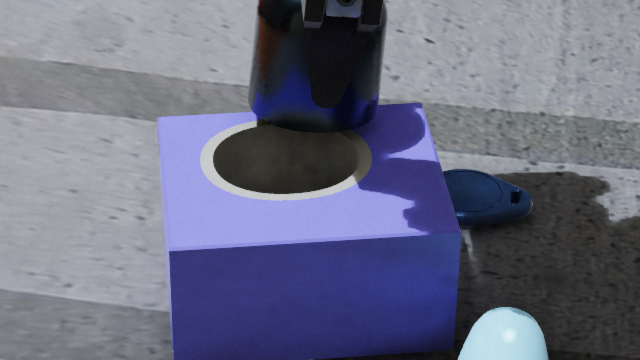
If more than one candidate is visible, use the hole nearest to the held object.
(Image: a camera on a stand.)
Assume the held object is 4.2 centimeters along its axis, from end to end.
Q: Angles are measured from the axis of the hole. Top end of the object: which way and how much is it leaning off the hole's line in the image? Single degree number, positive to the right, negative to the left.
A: 4.5°
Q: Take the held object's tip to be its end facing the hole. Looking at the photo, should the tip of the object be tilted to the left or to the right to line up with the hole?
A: To the right.
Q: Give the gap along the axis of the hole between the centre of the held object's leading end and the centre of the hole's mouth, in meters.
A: 0.0061 m
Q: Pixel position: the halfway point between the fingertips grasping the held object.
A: [323, 77]
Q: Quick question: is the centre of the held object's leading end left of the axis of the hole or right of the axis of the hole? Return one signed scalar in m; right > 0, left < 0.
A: 0.0074
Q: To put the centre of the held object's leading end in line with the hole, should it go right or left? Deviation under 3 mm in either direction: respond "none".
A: Left
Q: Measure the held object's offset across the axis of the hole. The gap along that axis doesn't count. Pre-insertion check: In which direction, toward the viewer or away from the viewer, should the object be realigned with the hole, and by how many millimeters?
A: Toward the viewer, 18.9 mm
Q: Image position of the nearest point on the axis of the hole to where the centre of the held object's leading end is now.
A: [286, 139]
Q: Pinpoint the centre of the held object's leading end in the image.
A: [312, 103]
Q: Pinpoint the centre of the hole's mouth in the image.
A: [286, 157]
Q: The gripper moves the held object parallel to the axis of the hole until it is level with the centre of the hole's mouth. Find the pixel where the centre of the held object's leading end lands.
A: [312, 121]
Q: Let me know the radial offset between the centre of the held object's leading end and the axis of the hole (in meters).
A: 0.0203 m
